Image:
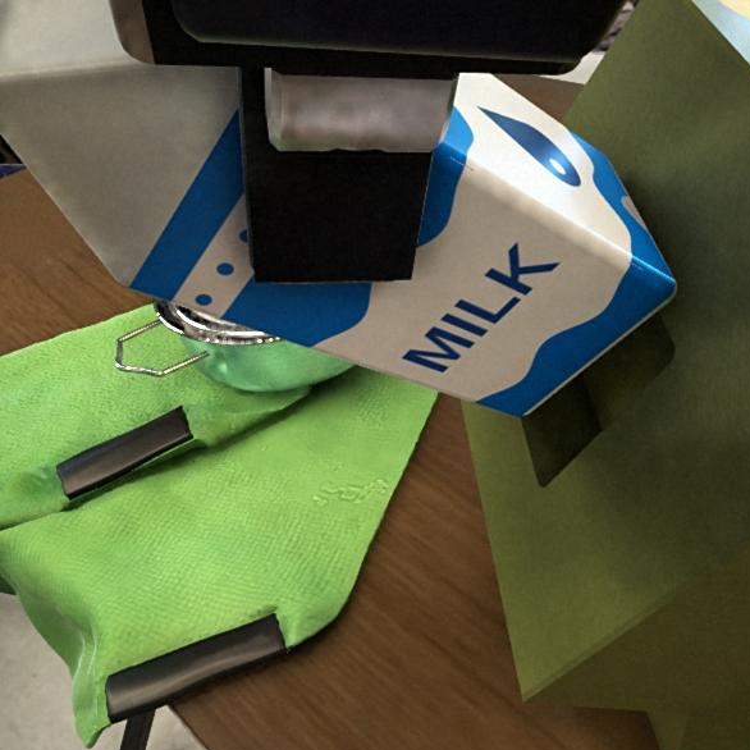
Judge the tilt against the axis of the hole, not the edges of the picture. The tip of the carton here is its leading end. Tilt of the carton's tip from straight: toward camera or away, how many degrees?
Away, 11°

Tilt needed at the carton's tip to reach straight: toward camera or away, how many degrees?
Toward, 11°

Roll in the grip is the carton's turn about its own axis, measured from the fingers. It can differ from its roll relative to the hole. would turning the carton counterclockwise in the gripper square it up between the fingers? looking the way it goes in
no

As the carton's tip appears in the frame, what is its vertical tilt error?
Tip tilted down

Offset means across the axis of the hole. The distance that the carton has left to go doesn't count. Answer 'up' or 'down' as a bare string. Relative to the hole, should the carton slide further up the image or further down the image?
down

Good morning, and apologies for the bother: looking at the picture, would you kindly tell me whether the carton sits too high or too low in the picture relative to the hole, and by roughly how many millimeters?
Too high, by 11.0 mm

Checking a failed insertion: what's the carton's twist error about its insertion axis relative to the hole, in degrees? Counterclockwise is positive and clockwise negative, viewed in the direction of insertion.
-2°

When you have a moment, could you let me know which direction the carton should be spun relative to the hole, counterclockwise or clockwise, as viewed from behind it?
Counterclockwise

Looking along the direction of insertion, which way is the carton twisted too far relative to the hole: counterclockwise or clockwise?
clockwise
